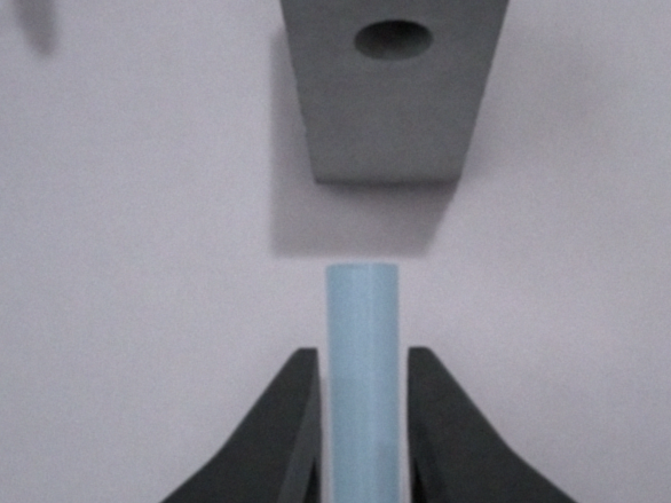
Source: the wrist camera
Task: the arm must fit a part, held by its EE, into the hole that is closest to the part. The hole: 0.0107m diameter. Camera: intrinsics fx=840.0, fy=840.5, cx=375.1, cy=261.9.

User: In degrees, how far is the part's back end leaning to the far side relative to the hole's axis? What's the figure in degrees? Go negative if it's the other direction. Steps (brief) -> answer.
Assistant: If it were straight, the part would be seen about 75° from end-on
It's seen about 85° from end-on
Its back end leans 85 - 75 = 10° to the far side, so its leading end points to the near side
Answer: 10
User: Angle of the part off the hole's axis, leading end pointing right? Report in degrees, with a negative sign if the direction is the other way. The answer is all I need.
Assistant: 1
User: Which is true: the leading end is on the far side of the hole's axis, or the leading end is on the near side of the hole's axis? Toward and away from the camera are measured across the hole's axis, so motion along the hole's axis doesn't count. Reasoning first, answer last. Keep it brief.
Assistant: Leading end at (361, 262), hole at (393, 41)
Gap along the axis ≈ 27.6 mm
Pushed straight in, it lands at (356, 74)
Its miss has a component of 32.0 px to the far side
Scale that way ≈ 3.63 px/mm
Offset = 32.0 / 3.63 = 8.8 mm
Answer: Far side
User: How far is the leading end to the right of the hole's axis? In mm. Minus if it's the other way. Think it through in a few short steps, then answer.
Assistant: Leading end at (361, 262), hole at (393, 41)
Gap along the axis ≈ 27.6 mm
Pushed straight in, it lands at (356, 74)
Its miss has a component of 38.1 px left
Scale that way ≈ 7.3 px/mm
Offset = 38.1 / 7.3 = 5.2 mm
Answer: -5.2
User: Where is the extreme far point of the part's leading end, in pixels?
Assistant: (362, 265)
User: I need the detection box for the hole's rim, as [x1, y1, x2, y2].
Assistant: [352, 19, 433, 61]
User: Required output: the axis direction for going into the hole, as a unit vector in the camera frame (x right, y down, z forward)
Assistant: [-0.03, -0.96, 0.26]
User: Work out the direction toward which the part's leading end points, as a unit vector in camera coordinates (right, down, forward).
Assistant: [-0.02, -1.00, 0.09]
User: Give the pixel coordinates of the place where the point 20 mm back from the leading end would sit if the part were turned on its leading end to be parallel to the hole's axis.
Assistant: (365, 413)
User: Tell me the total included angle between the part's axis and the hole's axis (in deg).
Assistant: 10°
